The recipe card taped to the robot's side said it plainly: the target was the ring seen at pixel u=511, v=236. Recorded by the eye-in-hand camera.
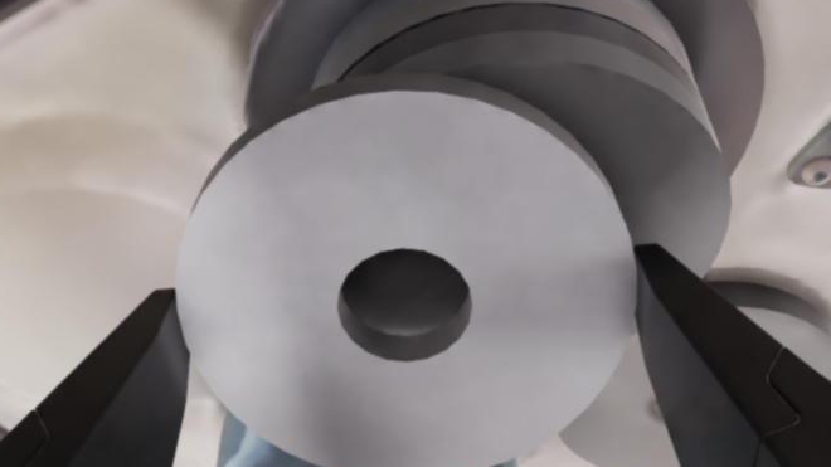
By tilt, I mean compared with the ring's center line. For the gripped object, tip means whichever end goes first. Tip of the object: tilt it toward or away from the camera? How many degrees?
Toward, 16°
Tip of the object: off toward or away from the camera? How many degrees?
Away, 16°
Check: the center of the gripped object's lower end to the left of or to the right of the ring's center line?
left
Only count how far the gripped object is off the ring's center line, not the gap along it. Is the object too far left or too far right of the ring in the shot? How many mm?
Left, 18.8 mm
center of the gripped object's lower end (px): [404, 282]
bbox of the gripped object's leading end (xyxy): [184, 73, 628, 451]
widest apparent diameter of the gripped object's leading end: 444 px
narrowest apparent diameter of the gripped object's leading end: 378 px
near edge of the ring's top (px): [507, 59]
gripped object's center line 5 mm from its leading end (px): [404, 298]
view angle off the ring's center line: 45 degrees
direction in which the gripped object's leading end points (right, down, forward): [0.03, -0.50, 0.86]
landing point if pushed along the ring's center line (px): [403, 238]
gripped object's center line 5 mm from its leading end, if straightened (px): [405, 304]
